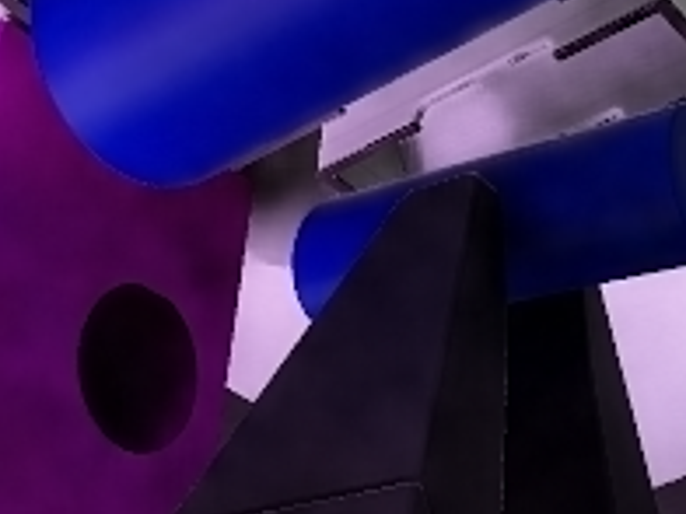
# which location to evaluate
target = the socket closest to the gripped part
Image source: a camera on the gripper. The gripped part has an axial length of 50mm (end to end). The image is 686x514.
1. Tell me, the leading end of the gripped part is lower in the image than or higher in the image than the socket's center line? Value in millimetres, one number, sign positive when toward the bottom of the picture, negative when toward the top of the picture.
-0.5

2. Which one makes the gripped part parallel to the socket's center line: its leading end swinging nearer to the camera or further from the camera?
nearer

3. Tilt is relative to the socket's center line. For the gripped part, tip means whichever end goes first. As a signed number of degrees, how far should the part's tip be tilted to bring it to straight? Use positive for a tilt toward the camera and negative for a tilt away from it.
+8°

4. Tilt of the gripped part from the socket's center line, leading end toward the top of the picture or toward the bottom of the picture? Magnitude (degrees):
up, 9 deg

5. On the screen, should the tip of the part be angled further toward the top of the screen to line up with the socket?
No
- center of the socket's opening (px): (140, 365)
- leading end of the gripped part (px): (333, 267)
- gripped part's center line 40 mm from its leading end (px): (625, 196)
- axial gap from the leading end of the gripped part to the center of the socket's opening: 30.3 mm
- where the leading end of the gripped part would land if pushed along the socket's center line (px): (140, 360)
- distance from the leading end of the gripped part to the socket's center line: 0.6 mm
